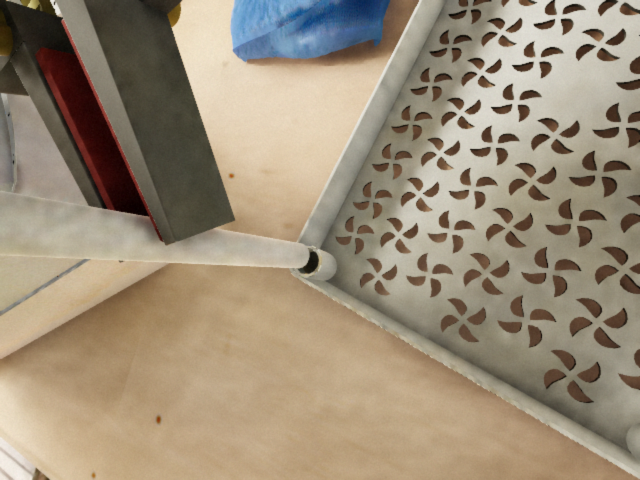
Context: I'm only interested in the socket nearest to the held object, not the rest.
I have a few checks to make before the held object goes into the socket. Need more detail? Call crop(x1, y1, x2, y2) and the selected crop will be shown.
crop(230, 200, 330, 300)
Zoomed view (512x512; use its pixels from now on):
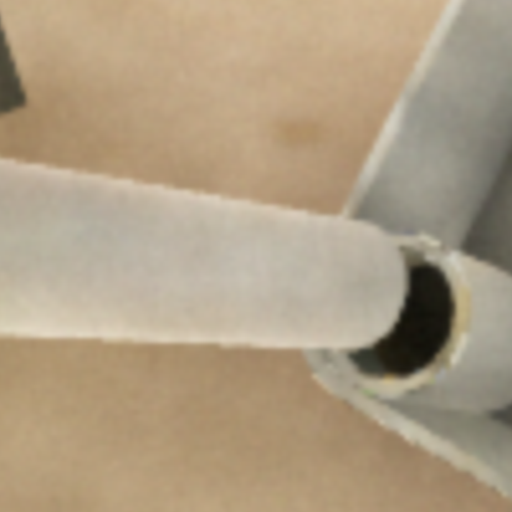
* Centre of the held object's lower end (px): [354, 285]
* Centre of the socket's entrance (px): [391, 313]
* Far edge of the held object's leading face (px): [304, 267]
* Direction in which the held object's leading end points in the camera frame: [0.49, 0.11, 0.86]
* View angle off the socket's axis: 24 degrees
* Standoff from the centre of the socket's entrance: 3.2 mm
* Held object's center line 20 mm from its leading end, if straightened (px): [254, 250]
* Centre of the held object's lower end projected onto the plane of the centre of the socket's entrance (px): [367, 289]

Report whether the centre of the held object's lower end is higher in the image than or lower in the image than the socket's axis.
Higher

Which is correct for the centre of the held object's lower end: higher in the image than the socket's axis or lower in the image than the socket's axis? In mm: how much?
1.4 mm higher

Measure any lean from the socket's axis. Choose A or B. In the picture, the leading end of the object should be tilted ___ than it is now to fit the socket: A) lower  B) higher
A

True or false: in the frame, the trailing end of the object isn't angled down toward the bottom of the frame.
False

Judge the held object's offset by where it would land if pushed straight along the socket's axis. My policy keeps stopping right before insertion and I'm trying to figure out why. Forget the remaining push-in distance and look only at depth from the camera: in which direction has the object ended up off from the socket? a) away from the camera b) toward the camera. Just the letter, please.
a

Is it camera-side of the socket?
No.

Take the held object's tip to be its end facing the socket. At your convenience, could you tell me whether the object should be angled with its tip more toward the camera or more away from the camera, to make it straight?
Away
